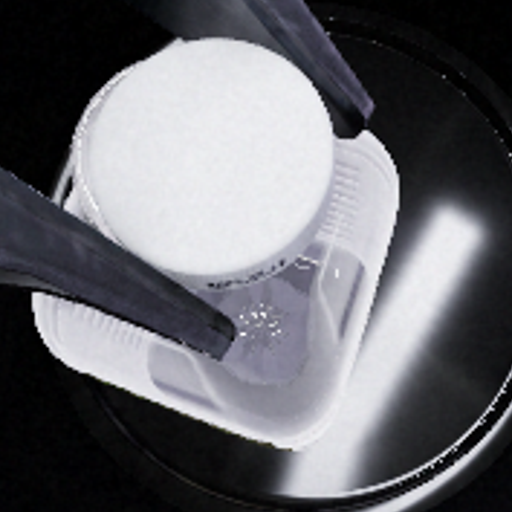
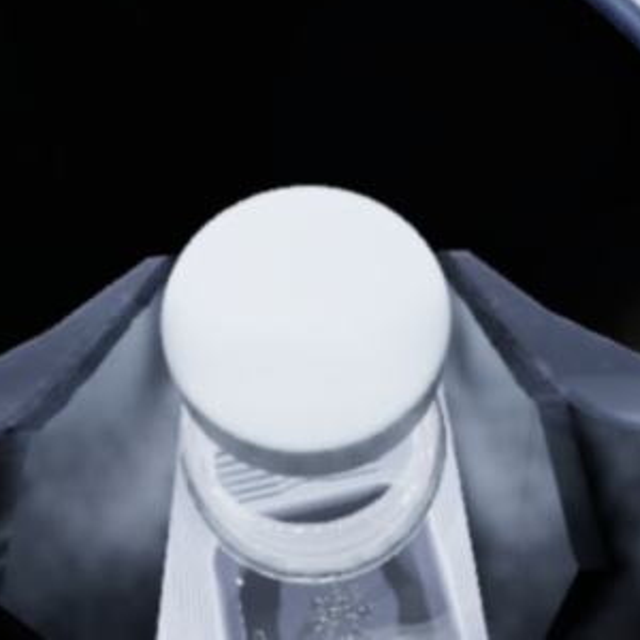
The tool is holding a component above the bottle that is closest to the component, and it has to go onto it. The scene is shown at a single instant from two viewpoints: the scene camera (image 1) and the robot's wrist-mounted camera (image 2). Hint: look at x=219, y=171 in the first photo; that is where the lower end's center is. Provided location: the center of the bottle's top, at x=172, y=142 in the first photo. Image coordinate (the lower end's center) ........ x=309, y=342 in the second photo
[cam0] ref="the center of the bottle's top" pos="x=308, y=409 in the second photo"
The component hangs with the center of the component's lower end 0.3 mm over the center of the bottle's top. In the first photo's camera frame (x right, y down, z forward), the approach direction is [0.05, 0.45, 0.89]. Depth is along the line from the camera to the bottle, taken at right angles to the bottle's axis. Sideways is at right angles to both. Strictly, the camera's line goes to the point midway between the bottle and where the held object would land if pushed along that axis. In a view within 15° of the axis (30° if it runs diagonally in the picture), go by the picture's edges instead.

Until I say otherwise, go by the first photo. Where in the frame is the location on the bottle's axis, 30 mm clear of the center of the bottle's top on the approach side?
x=137, y=70

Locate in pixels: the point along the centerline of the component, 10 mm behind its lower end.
x=211, y=152

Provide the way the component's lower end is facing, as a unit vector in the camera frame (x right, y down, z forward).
[0.06, 0.44, 0.89]

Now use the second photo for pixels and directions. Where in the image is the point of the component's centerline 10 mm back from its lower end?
x=306, y=314

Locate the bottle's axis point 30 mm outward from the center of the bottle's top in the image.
x=295, y=325

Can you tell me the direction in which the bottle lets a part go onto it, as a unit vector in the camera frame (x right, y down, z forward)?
[0.02, 0.46, 0.89]

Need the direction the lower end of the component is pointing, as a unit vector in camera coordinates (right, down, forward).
[0.01, 0.46, 0.89]

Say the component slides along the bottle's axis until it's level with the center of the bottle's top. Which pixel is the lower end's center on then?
x=309, y=343

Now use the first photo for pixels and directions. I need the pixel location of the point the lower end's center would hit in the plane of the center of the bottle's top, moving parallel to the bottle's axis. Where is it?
x=219, y=172

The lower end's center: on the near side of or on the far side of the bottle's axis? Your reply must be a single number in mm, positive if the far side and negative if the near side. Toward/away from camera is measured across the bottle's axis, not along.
-8.6

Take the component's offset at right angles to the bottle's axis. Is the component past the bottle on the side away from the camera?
No

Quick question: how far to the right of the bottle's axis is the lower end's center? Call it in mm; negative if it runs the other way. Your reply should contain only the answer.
5.3

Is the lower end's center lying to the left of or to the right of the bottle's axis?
Right

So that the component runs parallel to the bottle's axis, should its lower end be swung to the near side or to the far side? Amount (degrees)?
Near side, 0.1°
